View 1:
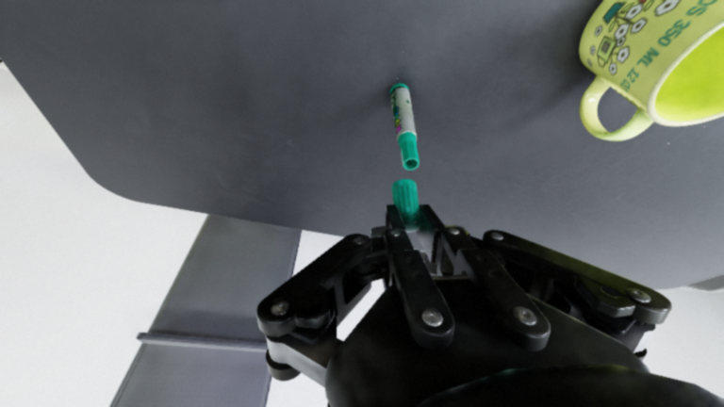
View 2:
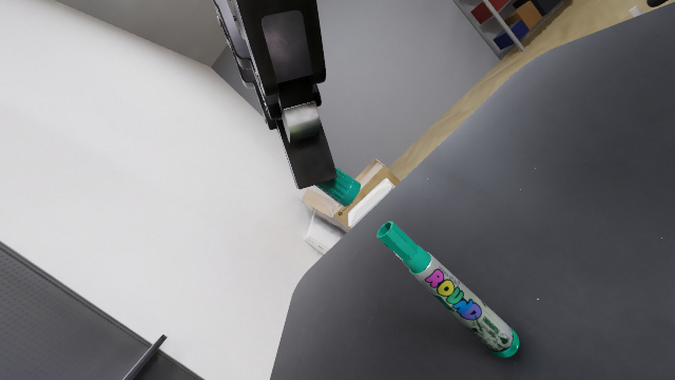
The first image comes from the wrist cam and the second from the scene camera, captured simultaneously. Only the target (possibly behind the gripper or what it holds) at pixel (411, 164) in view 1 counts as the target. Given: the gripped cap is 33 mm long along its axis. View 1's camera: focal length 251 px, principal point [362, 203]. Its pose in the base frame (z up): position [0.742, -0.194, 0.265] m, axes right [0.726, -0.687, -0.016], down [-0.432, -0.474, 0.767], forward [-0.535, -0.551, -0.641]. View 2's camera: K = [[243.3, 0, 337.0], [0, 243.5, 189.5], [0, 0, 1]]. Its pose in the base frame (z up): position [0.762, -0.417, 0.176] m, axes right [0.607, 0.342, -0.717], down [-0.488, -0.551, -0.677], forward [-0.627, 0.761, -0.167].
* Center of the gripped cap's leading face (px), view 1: [403, 186]
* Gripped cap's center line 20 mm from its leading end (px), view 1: [406, 211]
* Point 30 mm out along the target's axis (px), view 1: [415, 193]
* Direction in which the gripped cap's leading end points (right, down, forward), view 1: [-0.02, -0.85, 0.52]
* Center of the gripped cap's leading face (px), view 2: [352, 194]
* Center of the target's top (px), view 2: [384, 229]
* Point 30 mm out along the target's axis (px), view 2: [348, 194]
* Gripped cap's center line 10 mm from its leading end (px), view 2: [339, 185]
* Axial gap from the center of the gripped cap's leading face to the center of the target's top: 26 mm
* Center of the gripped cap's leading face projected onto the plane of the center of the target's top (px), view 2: [382, 223]
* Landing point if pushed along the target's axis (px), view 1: [400, 161]
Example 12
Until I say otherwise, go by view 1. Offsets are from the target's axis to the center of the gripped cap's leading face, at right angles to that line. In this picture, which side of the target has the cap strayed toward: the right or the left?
It has strayed toward the left.
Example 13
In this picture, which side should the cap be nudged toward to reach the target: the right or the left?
It should be nudged toward the right.
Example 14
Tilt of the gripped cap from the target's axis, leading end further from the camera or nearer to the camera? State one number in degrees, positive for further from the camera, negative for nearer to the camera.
-9
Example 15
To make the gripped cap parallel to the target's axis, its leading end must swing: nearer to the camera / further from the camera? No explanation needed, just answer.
Further
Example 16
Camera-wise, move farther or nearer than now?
Farther
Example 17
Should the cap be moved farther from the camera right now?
Yes
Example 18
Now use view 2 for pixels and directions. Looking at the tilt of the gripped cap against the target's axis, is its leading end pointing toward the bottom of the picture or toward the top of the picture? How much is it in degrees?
8° up
